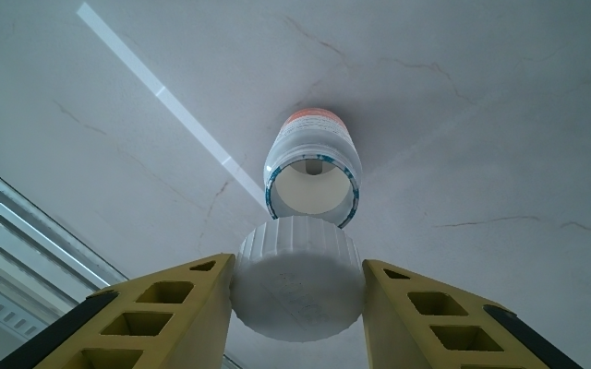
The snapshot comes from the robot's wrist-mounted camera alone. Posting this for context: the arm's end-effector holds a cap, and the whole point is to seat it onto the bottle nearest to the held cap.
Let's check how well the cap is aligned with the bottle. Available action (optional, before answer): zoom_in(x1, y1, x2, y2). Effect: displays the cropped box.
zoom_in(150, 79, 440, 369)
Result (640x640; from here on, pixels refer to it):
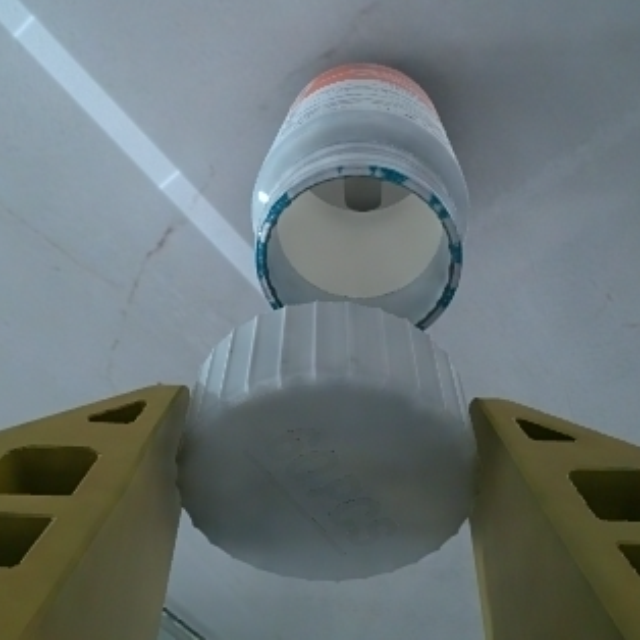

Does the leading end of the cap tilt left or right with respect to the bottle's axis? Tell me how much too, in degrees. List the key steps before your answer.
Leading end at [327, 410]
10 mm back along its center line: [327, 461]
If it were straight, that would be at [323, 457]
The difference has a component of 4.5 px right
At about 7.07 px/mm, that's 4.5 / 7.07 = 0.6 mm
Its back end leans asin(0.6 / 10) = 3° that way, so its leading end points left
So: 3 degrees left

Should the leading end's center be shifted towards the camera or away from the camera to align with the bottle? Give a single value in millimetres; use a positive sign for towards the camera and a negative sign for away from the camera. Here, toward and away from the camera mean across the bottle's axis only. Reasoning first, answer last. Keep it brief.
Leading end at [327, 410], bottle at [358, 265]
Gap along the axis ≈ 18.0 mm
Pushed straight on, it lands at [334, 344]
Its miss has a component of 80.4 px away from the camera
Scale that way ≈ 4.9 px/mm
Offset = 80.4 / 4.9 = 16.4 mm
So: 16.4

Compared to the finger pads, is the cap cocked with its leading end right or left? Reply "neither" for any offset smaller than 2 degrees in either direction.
neither

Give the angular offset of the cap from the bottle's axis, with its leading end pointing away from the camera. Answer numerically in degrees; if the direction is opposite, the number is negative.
-5

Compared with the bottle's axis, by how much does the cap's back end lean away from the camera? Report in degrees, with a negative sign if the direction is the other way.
5
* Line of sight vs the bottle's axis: 27 degrees
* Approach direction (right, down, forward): [0.07, -0.41, 0.91]
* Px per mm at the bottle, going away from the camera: 5.2
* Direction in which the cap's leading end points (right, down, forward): [0.01, -0.49, 0.87]
